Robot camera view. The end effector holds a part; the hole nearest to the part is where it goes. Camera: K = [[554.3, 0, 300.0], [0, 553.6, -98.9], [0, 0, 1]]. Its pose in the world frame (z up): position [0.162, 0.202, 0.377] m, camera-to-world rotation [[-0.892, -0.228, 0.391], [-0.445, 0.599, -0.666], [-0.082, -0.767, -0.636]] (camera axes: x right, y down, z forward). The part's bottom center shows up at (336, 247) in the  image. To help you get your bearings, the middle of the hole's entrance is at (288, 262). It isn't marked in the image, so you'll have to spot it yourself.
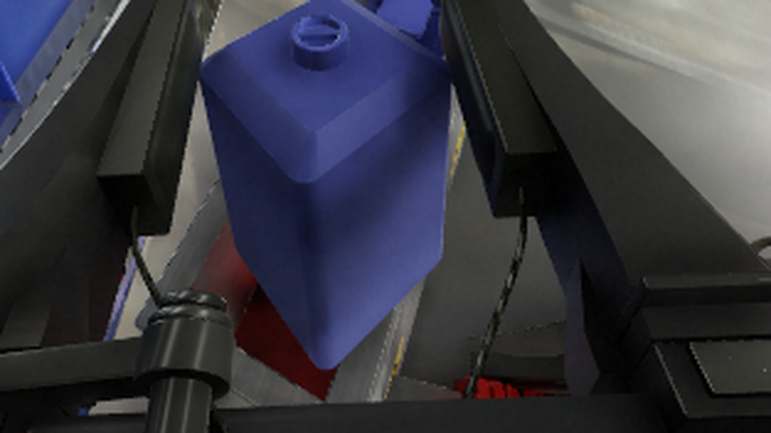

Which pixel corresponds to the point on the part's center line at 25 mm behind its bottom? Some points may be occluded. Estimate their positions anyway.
(331, 189)
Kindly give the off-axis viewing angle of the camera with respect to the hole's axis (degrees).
18
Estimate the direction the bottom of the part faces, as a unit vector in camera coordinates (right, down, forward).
[0.08, 0.89, 0.45]
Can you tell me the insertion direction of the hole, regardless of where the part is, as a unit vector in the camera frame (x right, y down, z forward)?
[0.08, 0.77, 0.64]
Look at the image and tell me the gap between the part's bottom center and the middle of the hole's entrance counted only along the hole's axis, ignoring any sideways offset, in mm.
9.6
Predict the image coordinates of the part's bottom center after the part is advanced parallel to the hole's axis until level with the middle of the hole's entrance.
(337, 259)
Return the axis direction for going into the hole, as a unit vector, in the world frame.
[0.00, 0.00, -1.00]
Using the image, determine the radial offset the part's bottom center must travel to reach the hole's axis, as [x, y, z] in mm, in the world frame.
[12.8, 6.9, 0.0]
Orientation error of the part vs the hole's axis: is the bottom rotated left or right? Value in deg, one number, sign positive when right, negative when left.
-3
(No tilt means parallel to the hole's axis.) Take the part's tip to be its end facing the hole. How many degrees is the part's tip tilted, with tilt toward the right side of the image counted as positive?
-3°
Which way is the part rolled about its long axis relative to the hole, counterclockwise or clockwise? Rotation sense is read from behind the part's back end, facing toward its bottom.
Clockwise
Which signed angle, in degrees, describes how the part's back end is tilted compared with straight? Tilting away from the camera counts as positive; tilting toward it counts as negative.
+13°
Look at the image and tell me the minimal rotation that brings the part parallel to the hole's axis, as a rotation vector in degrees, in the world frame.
[-12, -6, 0]
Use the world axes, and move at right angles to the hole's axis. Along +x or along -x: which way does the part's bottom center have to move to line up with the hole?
+x
